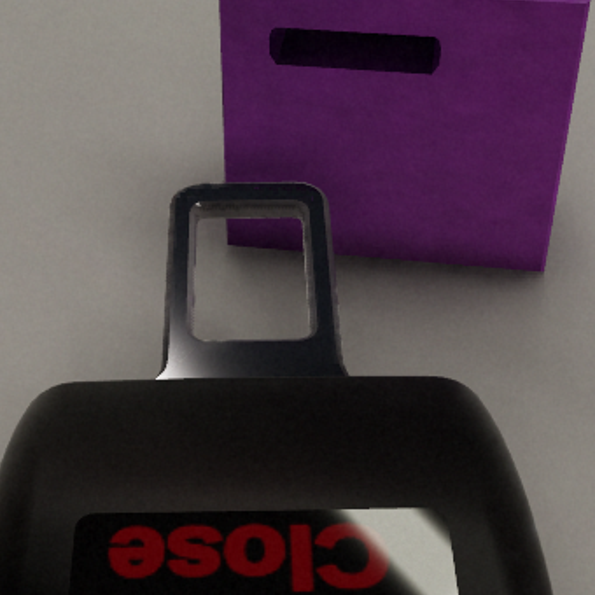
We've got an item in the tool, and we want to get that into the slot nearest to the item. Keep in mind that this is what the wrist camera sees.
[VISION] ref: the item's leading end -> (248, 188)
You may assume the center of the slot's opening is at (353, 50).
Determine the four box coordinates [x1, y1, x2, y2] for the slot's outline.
[269, 26, 441, 75]

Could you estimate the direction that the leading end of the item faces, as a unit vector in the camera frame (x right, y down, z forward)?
[-0.01, -0.70, 0.71]

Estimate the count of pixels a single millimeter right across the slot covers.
7.6

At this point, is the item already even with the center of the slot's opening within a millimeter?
no

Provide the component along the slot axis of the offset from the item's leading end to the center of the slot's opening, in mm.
18.4 mm

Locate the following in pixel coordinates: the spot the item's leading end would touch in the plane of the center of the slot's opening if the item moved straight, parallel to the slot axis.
(269, 113)

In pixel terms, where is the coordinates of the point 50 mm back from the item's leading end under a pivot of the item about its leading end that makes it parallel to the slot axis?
(167, 478)

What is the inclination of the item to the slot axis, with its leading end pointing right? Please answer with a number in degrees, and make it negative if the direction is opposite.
-10

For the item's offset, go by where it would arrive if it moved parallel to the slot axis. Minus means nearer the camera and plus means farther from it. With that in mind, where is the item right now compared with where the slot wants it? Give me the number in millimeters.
+12.3 mm

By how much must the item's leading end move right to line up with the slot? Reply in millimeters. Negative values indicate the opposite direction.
9.0

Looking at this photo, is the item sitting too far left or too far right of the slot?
It's sitting too far left.

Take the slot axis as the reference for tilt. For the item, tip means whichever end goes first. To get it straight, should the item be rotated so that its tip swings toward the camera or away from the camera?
Away from the camera

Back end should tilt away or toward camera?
toward

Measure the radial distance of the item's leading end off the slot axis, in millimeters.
15.2 mm
